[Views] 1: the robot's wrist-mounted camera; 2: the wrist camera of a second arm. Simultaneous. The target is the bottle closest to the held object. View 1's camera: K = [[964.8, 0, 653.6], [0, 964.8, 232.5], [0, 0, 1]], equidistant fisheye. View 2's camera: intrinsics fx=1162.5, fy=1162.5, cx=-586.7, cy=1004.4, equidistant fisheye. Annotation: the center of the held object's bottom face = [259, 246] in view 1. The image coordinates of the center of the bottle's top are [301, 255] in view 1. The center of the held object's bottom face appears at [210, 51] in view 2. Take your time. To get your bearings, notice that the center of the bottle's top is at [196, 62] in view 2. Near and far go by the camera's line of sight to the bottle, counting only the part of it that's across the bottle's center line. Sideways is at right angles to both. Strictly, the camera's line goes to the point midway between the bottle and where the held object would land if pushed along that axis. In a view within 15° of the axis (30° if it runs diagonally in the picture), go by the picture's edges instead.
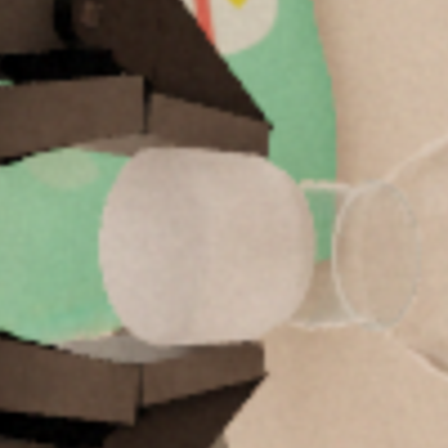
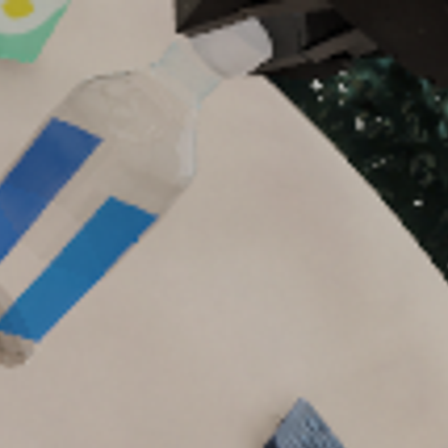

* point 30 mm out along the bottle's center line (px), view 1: [147, 255]
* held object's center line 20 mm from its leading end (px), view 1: [170, 245]
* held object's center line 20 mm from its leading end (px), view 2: [240, 30]
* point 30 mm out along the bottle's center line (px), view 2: [234, 18]
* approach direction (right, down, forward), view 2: [-0.19, 0.19, 0.96]
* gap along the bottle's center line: 8.8 mm
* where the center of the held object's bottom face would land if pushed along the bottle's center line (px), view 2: [199, 64]
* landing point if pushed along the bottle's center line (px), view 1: [301, 246]
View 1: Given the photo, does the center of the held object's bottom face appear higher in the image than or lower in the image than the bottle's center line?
higher
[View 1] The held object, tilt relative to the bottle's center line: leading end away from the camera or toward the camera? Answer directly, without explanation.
away
